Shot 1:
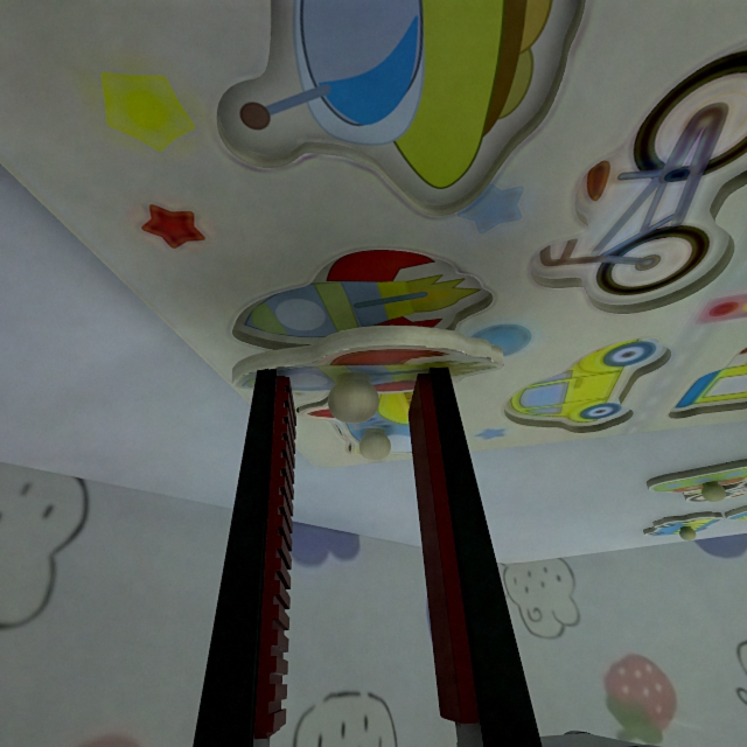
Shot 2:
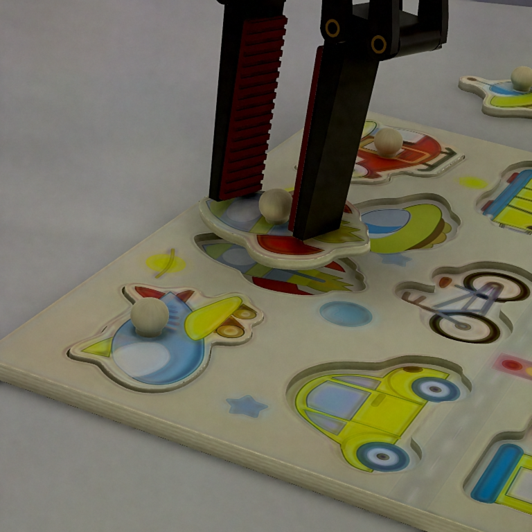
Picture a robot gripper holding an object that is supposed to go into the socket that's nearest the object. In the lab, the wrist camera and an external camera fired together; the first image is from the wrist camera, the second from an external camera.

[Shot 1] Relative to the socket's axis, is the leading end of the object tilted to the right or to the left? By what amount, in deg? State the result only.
1 degree right
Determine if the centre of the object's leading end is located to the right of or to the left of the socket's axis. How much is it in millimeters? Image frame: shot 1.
0.6 mm right
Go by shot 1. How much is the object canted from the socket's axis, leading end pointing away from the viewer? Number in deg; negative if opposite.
-14
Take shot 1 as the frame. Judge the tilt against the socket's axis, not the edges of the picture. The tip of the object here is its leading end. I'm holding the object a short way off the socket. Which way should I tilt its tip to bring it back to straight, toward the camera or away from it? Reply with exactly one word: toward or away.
away
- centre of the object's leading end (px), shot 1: [364, 358]
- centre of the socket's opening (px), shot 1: [360, 315]
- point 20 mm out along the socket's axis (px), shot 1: [362, 379]
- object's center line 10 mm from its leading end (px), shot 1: [365, 396]
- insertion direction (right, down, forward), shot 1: [-0.05, -0.87, 0.49]
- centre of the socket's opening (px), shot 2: [281, 261]
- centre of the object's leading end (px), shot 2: [285, 229]
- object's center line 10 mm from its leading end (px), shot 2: [284, 207]
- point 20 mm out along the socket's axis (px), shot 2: [286, 213]
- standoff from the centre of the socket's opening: 13.8 mm
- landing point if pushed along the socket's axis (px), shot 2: [282, 261]
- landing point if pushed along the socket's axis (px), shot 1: [362, 315]
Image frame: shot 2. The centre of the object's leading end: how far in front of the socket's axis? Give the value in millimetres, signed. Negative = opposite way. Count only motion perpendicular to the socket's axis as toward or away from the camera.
0.4
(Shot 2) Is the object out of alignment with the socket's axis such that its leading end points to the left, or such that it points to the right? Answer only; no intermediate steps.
right
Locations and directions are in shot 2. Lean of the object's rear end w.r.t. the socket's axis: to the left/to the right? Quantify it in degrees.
8 degrees left
